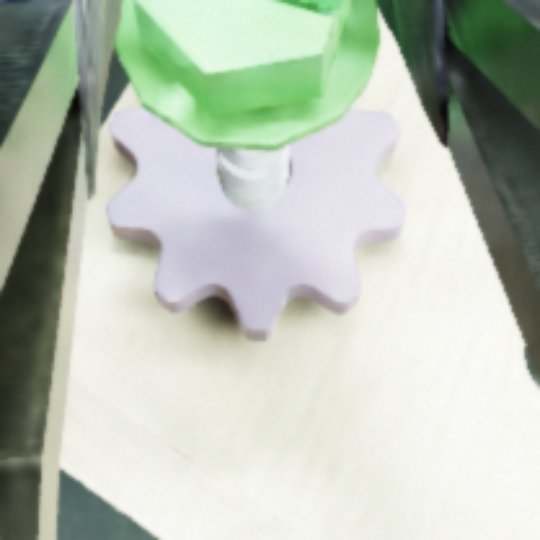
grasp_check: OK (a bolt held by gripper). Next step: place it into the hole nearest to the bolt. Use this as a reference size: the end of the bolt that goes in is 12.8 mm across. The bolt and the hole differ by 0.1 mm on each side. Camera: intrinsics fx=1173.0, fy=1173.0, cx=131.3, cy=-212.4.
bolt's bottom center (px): [253, 178]
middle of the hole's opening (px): [253, 166]
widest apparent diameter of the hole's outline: 76 px
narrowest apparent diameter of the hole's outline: 72 px
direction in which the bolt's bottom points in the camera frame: [0.10, 0.65, 0.75]
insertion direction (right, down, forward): [0.08, 0.59, 0.80]
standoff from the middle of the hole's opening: 0.0209 m
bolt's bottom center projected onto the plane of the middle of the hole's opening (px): [253, 217]
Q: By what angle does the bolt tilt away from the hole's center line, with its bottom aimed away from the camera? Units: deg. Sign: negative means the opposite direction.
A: -4
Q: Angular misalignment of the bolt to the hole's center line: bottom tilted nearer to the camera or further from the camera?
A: nearer
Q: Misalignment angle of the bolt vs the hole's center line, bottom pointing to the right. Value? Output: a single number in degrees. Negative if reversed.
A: +1
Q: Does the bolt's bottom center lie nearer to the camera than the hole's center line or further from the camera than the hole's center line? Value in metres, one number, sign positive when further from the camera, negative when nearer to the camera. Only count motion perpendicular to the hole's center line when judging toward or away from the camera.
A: -0.0089
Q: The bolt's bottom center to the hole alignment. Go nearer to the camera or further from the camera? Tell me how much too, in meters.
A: 0.0089 m further
